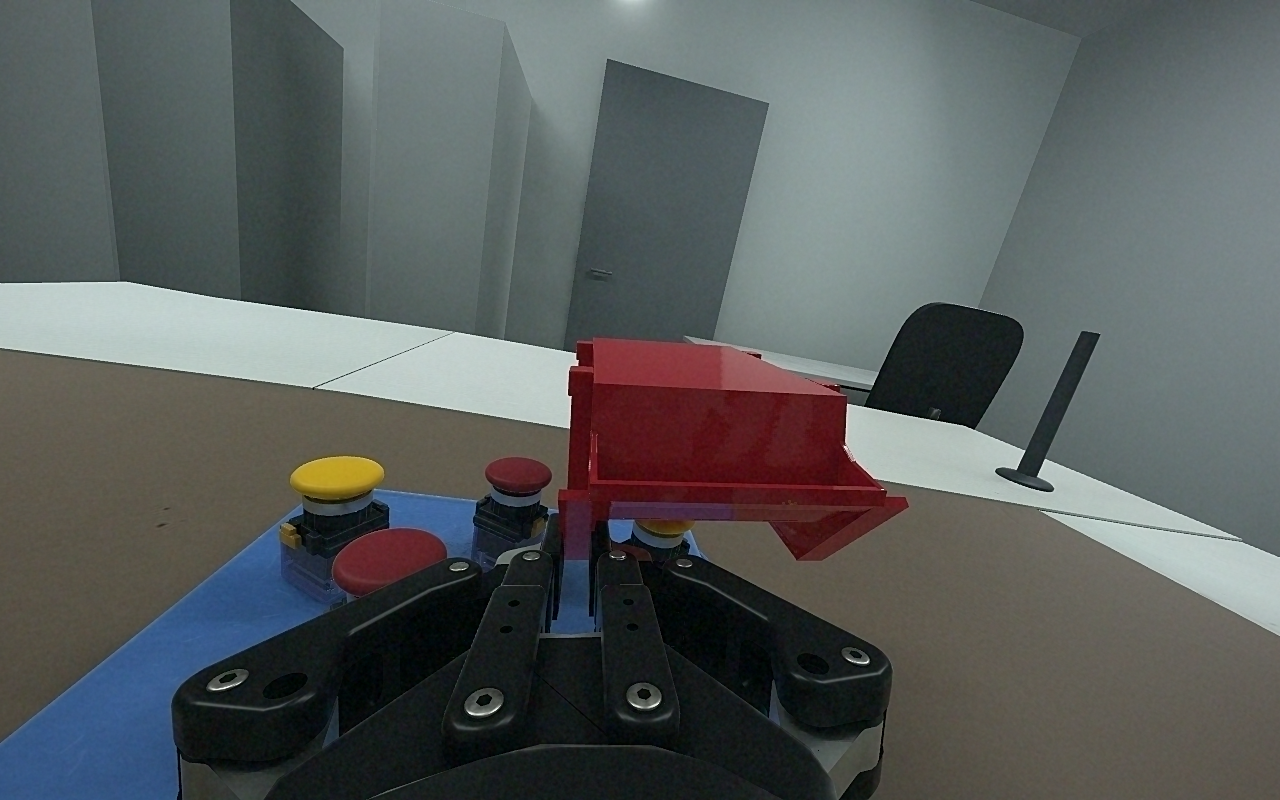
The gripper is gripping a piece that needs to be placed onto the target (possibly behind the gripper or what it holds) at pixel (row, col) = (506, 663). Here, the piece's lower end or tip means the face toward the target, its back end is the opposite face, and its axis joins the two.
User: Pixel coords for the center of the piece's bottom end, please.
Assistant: (668, 486)
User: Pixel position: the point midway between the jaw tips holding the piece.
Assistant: (577, 537)
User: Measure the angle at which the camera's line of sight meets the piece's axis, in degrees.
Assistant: 65°
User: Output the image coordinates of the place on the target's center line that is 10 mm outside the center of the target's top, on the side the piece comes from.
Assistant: (667, 490)
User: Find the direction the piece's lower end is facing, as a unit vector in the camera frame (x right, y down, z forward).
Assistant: [-0.08, 0.97, 0.24]
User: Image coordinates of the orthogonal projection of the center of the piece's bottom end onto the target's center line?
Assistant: (668, 484)
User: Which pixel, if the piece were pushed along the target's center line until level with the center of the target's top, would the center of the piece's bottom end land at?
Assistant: (663, 507)
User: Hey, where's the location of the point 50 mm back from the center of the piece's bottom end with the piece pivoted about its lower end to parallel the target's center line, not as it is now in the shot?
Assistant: (687, 403)
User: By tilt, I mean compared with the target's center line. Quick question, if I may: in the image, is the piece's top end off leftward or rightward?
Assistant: It is off 7° leftward.
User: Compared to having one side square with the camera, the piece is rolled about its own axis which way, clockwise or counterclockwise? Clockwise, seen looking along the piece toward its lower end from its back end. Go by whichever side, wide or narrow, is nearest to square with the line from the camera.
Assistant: Counterclockwise
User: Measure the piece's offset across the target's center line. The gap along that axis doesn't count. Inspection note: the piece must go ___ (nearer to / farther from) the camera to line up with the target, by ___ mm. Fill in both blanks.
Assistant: Farther from, 2.2 mm
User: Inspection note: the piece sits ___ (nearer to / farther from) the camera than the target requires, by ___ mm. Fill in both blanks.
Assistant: Nearer to, 2.2 mm
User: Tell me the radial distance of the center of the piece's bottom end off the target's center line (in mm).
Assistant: 2.2 mm
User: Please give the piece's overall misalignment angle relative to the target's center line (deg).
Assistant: 7°
